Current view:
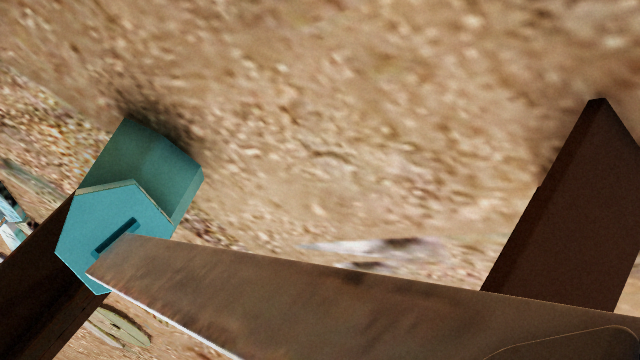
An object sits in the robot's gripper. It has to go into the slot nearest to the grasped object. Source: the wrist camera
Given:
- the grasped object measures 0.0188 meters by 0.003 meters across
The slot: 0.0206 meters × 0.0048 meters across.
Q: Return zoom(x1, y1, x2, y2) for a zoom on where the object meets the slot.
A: zoom(60, 180, 210, 330)
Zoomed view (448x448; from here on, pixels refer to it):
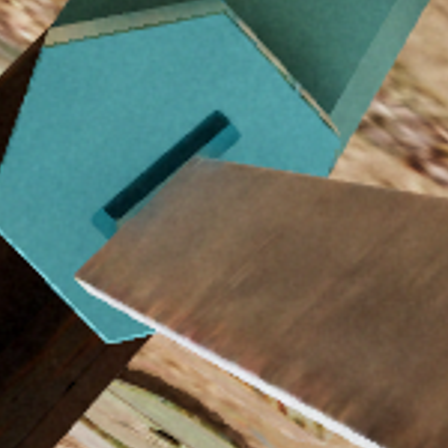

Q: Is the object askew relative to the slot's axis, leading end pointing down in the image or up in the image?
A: down

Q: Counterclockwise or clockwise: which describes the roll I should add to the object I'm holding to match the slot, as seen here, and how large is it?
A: Clockwise, 2°.

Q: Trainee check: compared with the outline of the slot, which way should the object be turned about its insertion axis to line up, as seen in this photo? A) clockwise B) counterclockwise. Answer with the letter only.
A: A

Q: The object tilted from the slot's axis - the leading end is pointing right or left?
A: left

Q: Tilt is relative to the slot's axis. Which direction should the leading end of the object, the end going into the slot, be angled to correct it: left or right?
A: right

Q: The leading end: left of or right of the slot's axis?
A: left

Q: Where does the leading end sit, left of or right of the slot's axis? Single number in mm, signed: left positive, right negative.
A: 3
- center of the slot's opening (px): (166, 177)
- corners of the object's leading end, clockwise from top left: (71, 275), (195, 153), (214, 172), (90, 294)
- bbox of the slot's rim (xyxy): [87, 107, 243, 247]
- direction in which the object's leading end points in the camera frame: [-0.43, 0.03, 0.90]

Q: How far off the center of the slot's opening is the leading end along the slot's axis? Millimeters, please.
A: Unclear when looking along the axis: probably 3 to 33 mm. A side view would settle it.
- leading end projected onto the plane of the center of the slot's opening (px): (142, 181)
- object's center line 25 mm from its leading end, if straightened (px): (145, 268)
